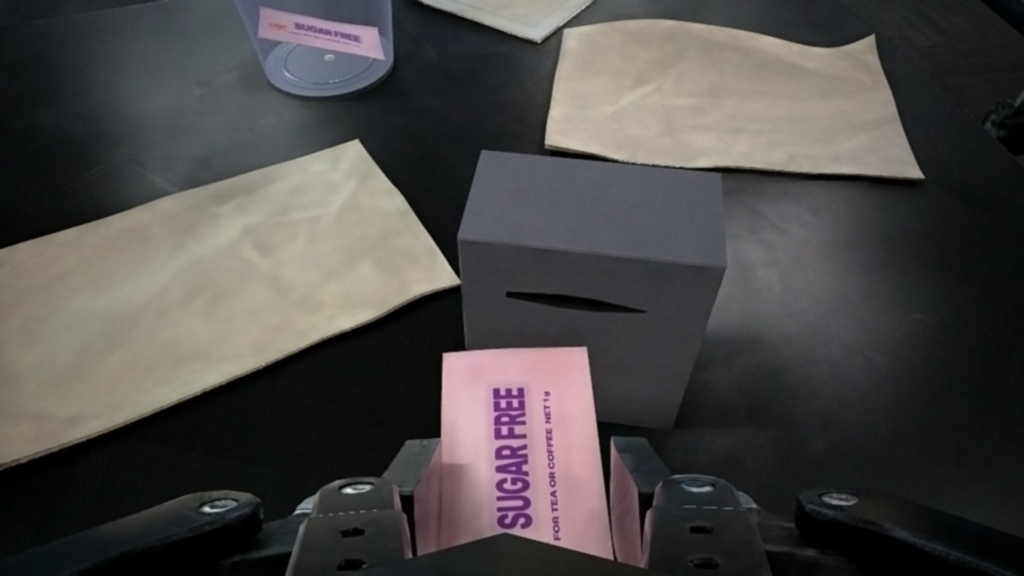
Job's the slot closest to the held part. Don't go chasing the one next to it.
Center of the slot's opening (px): (575, 303)
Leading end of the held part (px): (515, 348)
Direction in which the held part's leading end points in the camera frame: [-0.04, -0.78, 0.63]
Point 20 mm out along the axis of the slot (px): (568, 363)
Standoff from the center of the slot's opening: 22.8 mm
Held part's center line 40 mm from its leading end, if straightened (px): (487, 503)
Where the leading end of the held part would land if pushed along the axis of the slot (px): (527, 279)
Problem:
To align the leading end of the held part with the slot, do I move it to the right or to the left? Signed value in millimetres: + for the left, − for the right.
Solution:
-13.5
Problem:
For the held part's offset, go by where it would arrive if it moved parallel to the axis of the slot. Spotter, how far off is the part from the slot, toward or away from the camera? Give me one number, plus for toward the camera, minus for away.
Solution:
+6.7 mm
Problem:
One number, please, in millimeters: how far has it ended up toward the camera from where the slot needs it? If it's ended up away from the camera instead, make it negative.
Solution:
+6.7 mm
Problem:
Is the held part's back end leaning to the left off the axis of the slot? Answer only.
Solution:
No
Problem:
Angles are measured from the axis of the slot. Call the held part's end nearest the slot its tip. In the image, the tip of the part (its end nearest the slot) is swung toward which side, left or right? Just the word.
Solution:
left
